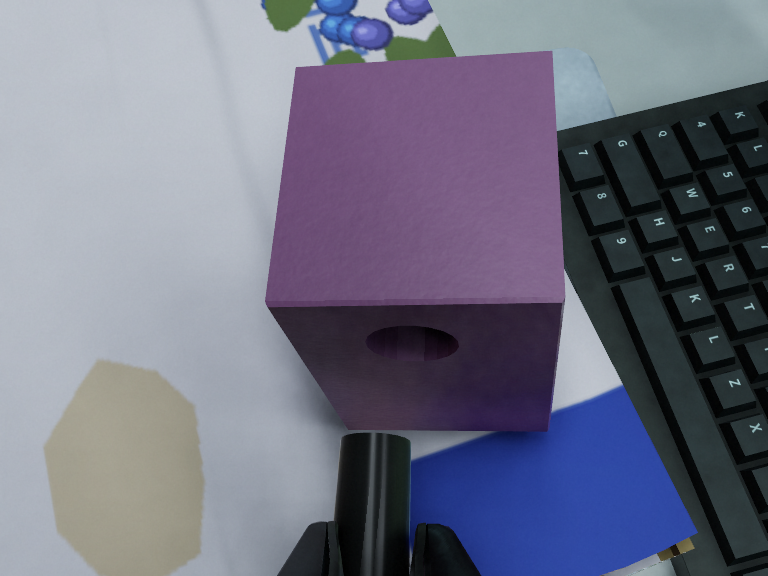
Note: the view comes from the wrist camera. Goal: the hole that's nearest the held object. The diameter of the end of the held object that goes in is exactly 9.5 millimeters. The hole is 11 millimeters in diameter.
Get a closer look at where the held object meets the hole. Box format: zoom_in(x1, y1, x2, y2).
zoom_in(180, 146, 610, 576)
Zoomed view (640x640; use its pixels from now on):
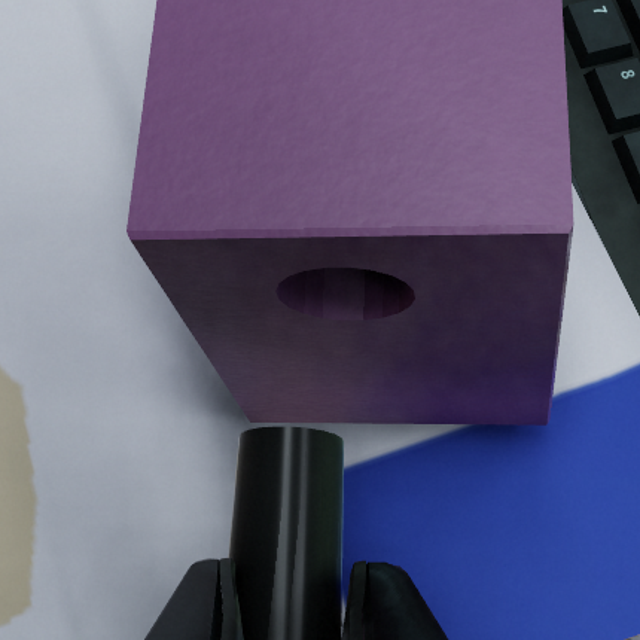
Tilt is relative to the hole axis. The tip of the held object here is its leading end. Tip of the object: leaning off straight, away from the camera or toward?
Toward
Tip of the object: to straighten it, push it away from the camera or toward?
Away
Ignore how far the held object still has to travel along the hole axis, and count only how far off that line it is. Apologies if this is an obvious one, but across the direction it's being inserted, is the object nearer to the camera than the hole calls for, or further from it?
further
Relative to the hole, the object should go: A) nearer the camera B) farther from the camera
A
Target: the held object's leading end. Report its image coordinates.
(291, 439)
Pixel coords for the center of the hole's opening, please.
(345, 295)
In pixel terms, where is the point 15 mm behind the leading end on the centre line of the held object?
(282, 624)
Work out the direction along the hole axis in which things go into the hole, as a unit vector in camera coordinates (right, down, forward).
[0.05, -0.90, 0.44]
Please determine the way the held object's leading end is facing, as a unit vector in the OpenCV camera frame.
[0.05, -0.91, 0.41]
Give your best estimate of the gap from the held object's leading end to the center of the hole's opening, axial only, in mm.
8.8 mm
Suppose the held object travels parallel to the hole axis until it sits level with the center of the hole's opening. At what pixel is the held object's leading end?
(297, 342)
